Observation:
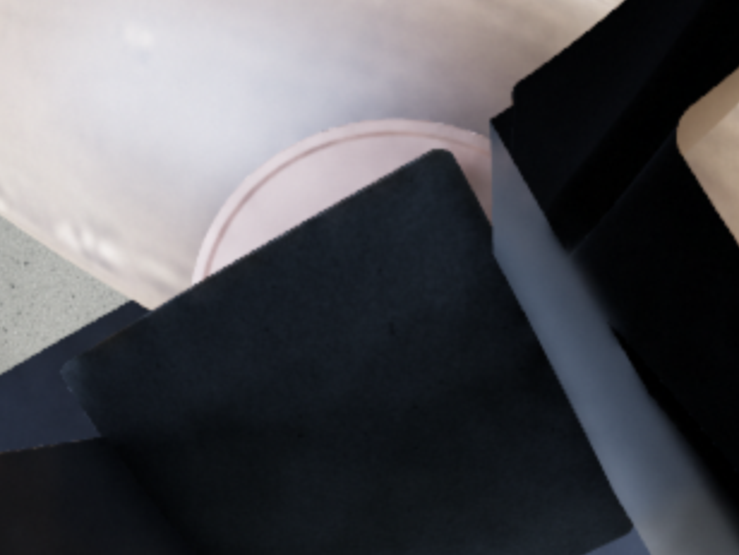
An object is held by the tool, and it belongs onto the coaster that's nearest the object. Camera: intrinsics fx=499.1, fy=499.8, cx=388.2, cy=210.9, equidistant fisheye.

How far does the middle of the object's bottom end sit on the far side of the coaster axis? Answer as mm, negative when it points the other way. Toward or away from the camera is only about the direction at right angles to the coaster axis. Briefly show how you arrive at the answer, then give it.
Leading end at [381, 324], coaster at [395, 343]
Gap along the axis ≈ 4.6 mm
Pushed straight on, it lands at [382, 317]
Its miss has a component of 24.0 px toward the camera
Scale that way ≈ 4.31 px/mm
Offset = 24.0 / 4.31 = 5.6 mm
=> -5.6
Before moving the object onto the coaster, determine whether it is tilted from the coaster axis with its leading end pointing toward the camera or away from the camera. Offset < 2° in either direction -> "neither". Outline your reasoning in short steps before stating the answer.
Leading end at [381, 324]
50 mm back along its center line: [341, 472]
If it were straight, that would be at [348, 474]
The difference has a component of 0.2 px toward the camera
At about 6.69 px/mm, that's 0.2 / 6.69 = 0.0 mm
Its rear end leans asin(0.0 / 50) = 0° that way
=> neither
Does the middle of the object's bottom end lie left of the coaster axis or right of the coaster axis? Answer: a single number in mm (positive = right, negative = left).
-3.5
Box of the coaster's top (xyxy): [202, 133, 595, 501]
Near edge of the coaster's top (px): [428, 134]
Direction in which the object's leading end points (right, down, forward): [0.07, -0.12, 0.99]
